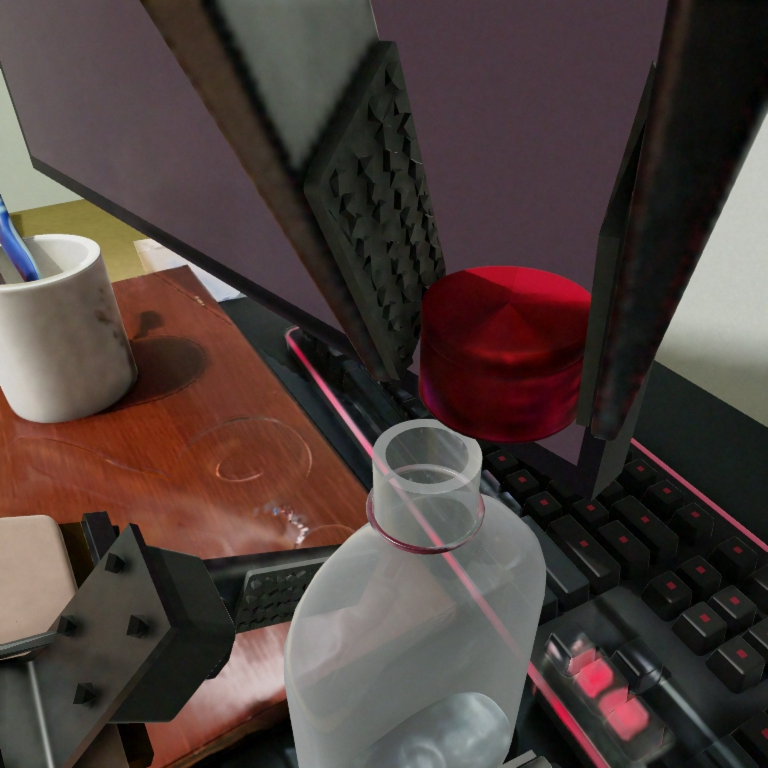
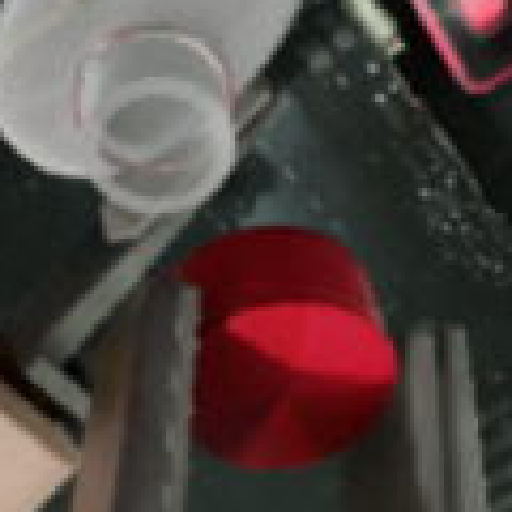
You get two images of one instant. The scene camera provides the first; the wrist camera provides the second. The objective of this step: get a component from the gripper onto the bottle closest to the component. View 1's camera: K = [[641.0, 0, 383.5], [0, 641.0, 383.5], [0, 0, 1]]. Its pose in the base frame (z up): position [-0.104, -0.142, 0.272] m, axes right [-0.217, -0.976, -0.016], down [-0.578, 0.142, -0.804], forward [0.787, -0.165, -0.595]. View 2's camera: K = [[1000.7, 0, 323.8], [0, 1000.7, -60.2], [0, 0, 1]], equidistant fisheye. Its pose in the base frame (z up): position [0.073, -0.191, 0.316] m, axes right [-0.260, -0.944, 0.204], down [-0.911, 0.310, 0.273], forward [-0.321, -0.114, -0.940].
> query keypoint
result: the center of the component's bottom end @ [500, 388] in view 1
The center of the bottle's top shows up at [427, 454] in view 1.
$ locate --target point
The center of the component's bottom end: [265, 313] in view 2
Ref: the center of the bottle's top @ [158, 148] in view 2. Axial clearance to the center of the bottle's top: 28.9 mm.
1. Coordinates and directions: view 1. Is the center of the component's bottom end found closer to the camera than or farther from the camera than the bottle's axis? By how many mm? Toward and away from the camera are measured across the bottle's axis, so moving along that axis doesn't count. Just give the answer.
12.0 mm closer
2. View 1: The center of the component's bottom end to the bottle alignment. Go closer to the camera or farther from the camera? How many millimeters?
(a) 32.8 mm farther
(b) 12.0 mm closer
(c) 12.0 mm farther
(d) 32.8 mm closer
c
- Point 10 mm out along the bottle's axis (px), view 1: [428, 420]
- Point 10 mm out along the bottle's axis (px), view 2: [161, 178]
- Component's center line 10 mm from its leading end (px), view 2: [276, 357]
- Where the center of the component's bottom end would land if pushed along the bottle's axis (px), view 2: [239, 210]
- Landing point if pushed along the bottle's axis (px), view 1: [487, 497]
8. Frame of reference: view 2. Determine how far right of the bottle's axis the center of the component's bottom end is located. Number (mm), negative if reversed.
11.2
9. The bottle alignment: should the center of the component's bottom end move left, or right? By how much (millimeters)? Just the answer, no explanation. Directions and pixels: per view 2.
11.2 mm left
